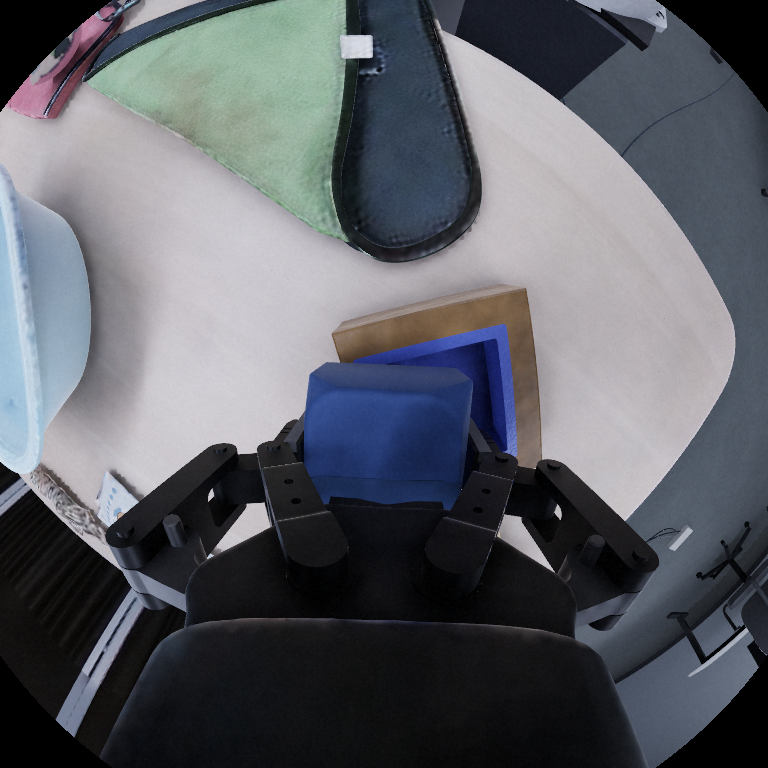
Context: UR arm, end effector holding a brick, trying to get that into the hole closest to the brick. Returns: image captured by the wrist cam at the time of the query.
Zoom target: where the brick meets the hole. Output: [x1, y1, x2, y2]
[230, 220, 630, 620]
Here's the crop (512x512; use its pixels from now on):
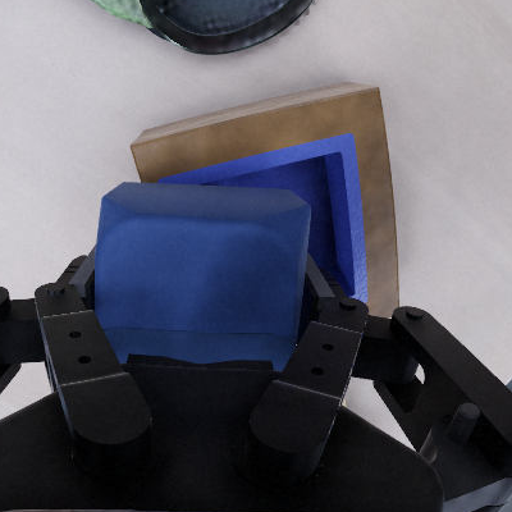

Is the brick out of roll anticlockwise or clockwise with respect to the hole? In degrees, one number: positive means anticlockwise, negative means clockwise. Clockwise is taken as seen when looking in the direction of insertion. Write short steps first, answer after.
Across its leading end, its midline runs from [121, 264] to [283, 271]
Matched to the hole, that would run from [124, 286] to [282, 248]
So it's rolled about 17° clockwise
Answer: -17

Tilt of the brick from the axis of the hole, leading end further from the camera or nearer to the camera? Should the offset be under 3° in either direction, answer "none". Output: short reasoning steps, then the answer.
If it were straight, the brick would be seen about 28° from end-on
It's seen about 20° from end-on
Its rear end leans 28 - 20 = 8° nearer to the camera, so its leading end points further from the camera
Answer: Further

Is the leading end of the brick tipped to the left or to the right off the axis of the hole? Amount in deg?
Left, 2°

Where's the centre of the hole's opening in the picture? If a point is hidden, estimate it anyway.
[276, 248]

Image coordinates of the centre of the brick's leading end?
[202, 268]

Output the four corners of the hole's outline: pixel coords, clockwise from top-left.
[175, 190], [340, 151], [358, 295], [217, 329]

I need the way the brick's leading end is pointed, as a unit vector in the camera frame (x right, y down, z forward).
[0.02, -0.20, 0.98]

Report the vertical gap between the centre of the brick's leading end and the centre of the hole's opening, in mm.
8.0 mm

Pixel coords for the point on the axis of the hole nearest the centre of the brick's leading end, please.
[279, 257]

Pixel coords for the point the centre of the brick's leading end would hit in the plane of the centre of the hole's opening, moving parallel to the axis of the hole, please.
[202, 259]

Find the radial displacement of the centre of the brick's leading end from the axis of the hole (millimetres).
30.6 mm
